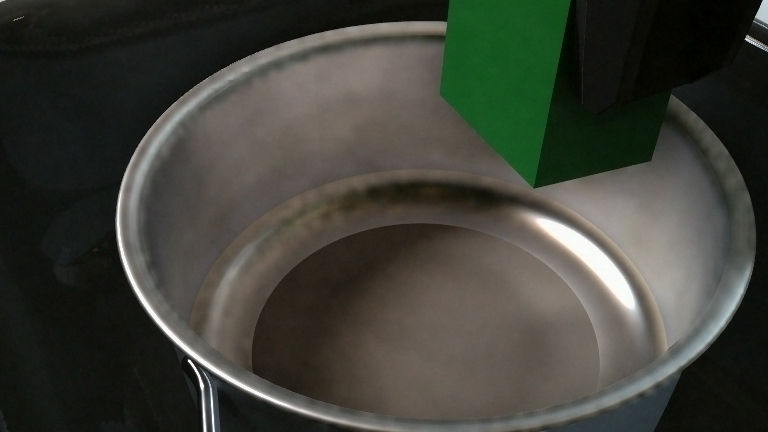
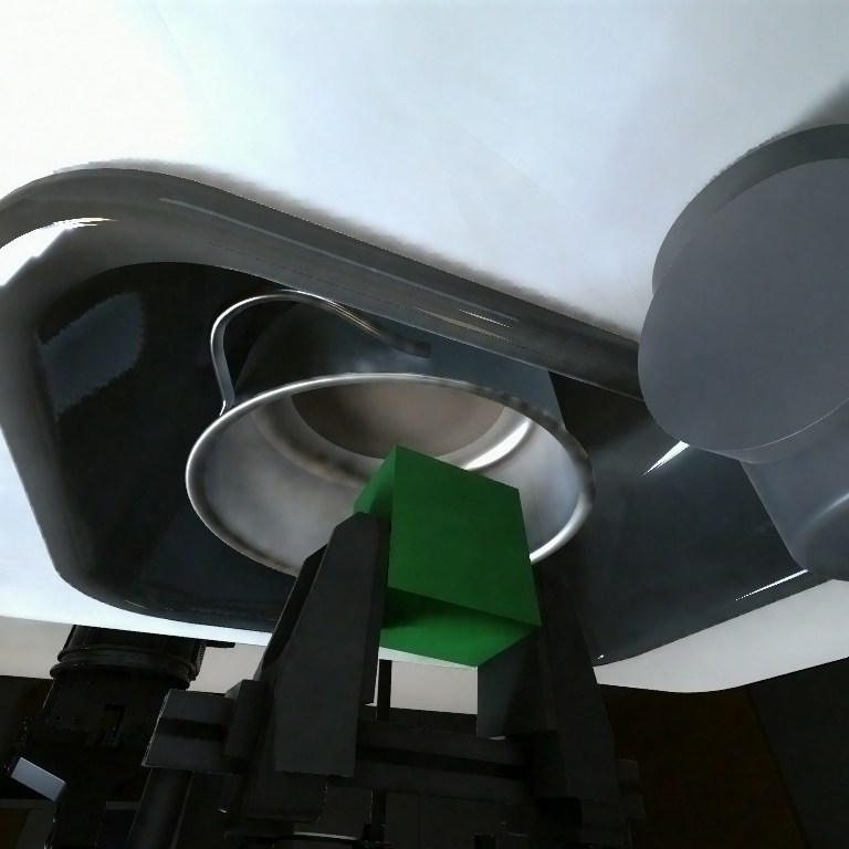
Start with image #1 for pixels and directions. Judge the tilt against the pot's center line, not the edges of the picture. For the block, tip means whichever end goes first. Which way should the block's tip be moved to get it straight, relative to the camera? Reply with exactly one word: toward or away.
away
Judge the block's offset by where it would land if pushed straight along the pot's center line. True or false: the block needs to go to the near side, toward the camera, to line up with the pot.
True
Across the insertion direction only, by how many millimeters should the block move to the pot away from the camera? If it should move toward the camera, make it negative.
-11.1 mm
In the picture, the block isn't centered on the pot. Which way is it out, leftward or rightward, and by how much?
Rightward, 20.7 mm
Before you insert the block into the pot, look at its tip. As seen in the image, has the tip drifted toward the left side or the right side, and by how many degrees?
The left side, 3 degrees
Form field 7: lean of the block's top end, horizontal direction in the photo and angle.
Right, 3°
